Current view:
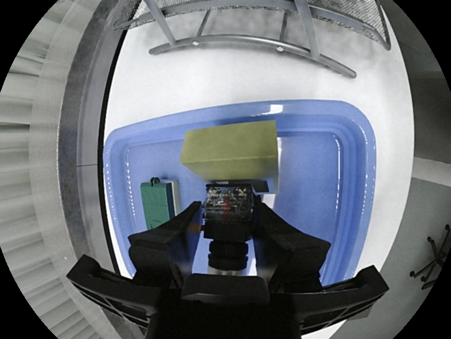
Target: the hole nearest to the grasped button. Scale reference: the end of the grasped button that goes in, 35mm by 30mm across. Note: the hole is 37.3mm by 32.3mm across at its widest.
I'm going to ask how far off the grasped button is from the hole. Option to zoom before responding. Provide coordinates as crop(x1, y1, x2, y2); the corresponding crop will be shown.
crop(150, 170, 300, 320)
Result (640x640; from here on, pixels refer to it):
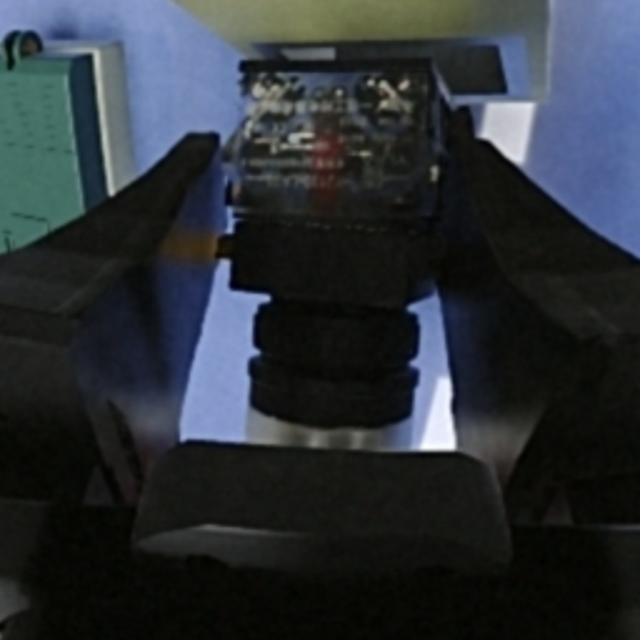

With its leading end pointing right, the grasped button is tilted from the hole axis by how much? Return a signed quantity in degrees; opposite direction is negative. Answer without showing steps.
0

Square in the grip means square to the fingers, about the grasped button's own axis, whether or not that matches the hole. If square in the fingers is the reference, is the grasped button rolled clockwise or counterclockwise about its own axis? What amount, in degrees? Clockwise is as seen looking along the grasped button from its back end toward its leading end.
15° counterclockwise

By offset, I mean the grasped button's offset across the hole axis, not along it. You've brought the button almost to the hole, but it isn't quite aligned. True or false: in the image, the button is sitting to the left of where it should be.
True

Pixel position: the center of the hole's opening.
(403, 74)

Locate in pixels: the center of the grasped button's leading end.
(354, 80)

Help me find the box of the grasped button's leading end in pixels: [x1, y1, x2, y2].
[238, 56, 454, 98]

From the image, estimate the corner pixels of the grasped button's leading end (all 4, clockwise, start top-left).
(238, 58), (431, 56), (454, 98), (295, 98)

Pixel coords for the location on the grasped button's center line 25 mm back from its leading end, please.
(345, 217)

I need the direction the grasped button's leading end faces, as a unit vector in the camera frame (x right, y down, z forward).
[0.07, -0.94, 0.35]

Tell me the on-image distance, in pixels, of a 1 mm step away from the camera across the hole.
1.5

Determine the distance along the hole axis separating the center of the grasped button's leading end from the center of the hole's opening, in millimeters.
2

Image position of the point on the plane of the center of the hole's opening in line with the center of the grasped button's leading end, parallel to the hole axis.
(354, 71)

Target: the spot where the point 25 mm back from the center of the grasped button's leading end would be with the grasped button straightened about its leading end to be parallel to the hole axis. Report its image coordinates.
(344, 217)

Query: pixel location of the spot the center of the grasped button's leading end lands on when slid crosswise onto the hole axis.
(402, 83)
